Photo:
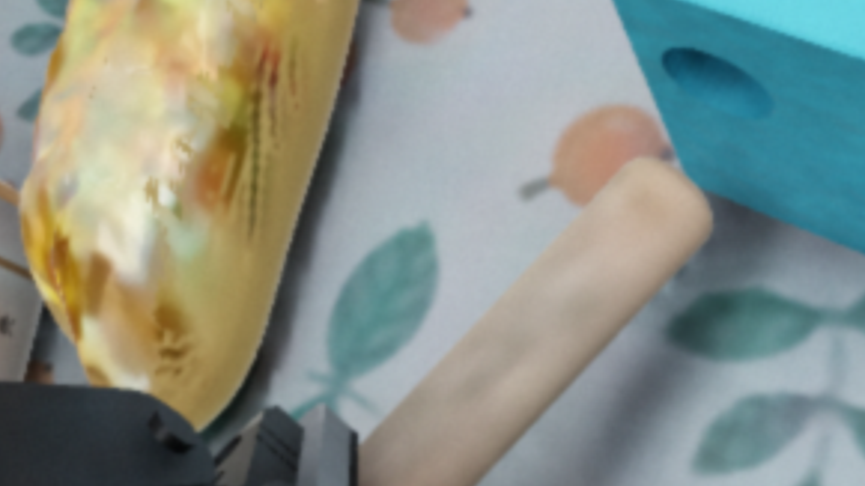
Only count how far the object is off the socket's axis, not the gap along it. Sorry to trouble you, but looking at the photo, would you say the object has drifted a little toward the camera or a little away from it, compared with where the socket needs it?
away
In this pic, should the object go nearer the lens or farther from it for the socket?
Nearer
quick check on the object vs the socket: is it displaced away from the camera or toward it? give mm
away from the camera, 4.8 mm
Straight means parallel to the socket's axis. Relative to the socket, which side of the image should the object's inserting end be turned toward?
Left
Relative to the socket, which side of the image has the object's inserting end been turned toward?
Right
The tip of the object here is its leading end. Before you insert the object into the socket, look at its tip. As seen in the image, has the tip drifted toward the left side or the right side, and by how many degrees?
The right side, 14.2 degrees
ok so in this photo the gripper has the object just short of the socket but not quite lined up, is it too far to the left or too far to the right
too far to the right
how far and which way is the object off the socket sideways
2.8 mm right
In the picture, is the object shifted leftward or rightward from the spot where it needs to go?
It's shifted rightward.
